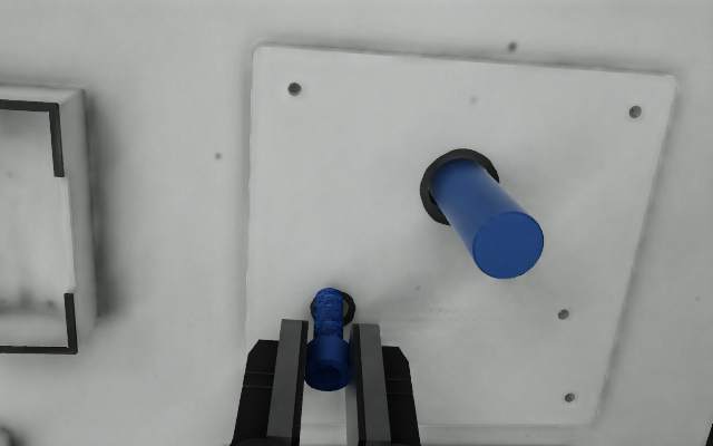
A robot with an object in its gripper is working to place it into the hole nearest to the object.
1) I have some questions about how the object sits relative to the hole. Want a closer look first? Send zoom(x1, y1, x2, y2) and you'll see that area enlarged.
zoom(260, 220, 410, 370)
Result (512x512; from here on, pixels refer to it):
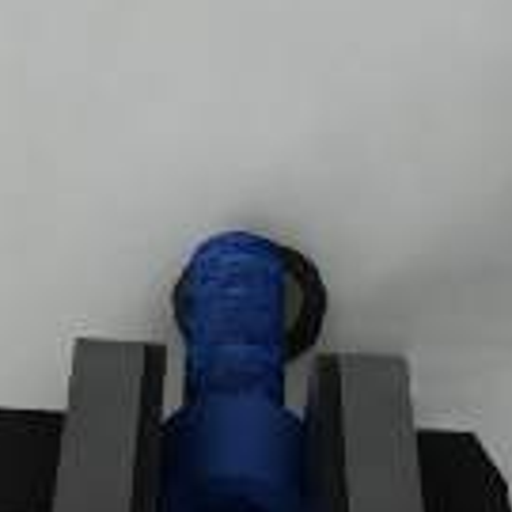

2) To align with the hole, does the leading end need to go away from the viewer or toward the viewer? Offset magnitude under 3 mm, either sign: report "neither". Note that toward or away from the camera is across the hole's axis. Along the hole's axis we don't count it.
Away

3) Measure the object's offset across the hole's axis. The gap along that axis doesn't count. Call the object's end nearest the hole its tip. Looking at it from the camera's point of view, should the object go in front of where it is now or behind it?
behind

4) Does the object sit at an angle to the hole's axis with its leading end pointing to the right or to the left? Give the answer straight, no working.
Right

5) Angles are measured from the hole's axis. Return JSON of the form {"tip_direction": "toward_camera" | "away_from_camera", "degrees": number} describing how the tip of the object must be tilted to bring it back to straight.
{"tip_direction": "away_from_camera", "degrees": 15}

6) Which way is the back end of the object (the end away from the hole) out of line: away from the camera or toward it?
Away from the camera

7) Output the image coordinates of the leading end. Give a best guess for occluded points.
(236, 267)

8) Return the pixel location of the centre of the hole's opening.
(250, 305)

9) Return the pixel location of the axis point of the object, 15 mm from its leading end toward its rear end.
(234, 401)

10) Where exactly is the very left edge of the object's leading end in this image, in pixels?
(187, 270)

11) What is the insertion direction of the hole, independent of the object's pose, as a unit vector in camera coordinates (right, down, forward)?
[-0.09, -0.35, 0.93]

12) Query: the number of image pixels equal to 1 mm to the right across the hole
12.0

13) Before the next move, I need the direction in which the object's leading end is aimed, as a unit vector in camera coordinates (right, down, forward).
[-0.02, -0.59, 0.80]

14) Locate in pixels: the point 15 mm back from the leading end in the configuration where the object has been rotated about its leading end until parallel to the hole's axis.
(247, 357)

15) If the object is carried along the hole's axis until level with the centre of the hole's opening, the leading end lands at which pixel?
(235, 259)
